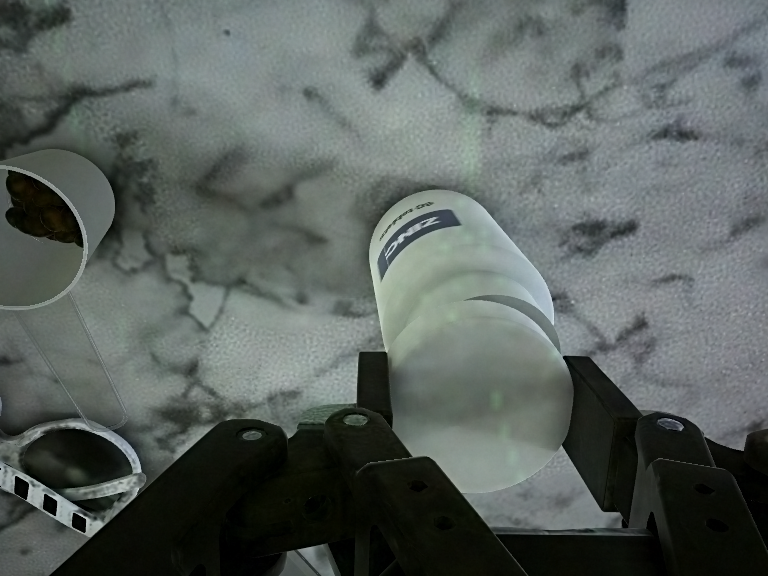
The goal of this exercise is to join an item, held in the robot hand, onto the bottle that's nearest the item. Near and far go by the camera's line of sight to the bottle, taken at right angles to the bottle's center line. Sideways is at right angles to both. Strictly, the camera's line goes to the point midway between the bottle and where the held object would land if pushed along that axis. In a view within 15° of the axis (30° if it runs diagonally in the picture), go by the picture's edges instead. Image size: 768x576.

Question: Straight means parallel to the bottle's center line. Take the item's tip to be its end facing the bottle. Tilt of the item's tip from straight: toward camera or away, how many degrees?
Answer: Away, 6°
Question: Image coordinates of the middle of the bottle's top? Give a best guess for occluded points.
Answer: [486, 364]
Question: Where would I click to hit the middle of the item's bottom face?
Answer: [469, 386]
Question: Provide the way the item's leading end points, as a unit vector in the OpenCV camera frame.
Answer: [-0.04, -0.28, 0.96]
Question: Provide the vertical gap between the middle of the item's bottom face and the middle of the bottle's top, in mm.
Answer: 8.1 mm
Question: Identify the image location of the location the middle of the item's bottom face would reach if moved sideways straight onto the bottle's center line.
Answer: [494, 379]
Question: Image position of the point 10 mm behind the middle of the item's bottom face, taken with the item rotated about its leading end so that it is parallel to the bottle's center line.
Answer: [478, 407]
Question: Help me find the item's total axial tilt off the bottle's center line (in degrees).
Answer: 6°
